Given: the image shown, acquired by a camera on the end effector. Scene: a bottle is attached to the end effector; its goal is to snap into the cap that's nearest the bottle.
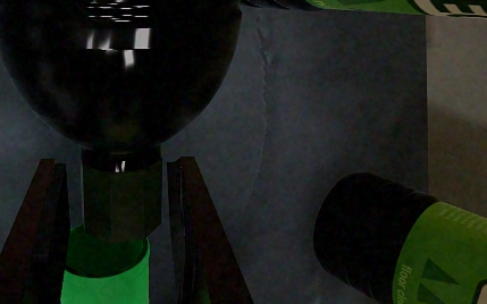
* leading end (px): (121, 219)
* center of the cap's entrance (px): (101, 246)
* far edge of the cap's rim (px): (101, 222)
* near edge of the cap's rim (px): (102, 274)
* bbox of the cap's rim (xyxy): [60, 222, 143, 274]
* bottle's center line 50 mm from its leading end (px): (118, 61)
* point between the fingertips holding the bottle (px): (118, 196)
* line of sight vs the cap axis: 55°
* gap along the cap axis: 10.9 mm
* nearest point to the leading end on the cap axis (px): (99, 216)
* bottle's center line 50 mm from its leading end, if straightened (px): (112, 61)
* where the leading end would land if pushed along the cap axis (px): (122, 250)
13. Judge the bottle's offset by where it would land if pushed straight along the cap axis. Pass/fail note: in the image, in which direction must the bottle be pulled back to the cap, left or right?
Left
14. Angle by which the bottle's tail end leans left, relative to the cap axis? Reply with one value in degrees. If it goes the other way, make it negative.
-2
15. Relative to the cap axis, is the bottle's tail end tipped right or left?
right
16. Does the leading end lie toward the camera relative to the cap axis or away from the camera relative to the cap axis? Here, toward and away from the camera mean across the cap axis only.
toward
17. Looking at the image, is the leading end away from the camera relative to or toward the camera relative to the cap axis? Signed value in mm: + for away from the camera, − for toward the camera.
-2.9
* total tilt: 2°
